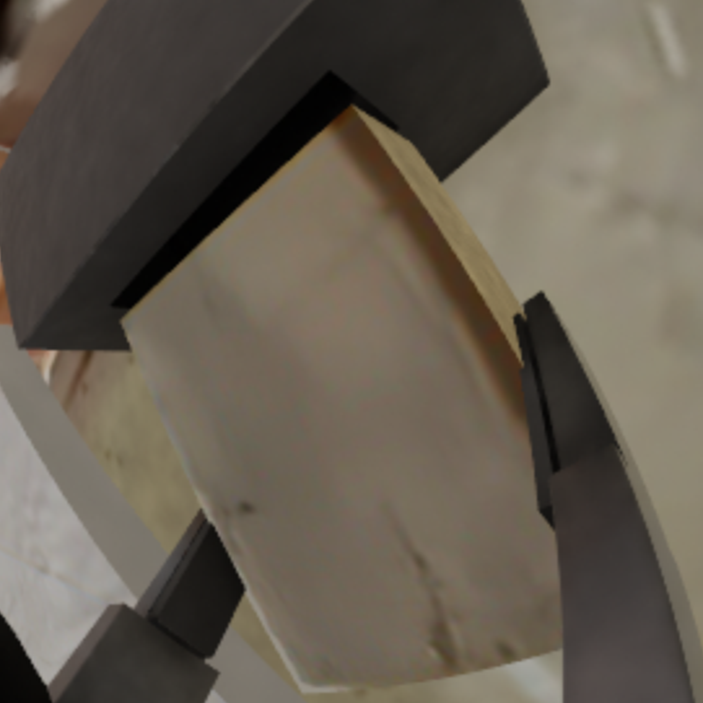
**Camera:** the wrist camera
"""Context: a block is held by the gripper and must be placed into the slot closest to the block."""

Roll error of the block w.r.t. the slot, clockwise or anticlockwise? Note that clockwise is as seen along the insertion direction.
anticlockwise

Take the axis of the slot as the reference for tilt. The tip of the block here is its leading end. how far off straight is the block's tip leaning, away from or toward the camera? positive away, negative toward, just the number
-7°

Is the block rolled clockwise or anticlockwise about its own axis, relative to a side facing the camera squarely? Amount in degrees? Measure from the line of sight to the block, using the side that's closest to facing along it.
30° anticlockwise

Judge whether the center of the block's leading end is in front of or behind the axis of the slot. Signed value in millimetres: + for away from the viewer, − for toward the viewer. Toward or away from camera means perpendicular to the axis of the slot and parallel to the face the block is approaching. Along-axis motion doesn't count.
0

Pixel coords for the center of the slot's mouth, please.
(249, 218)

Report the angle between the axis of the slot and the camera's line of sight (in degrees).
58

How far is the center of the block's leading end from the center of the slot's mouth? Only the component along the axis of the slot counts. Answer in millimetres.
4 mm

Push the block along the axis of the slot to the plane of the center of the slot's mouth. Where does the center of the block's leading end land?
(251, 218)

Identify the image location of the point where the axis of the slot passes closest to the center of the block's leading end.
(258, 234)
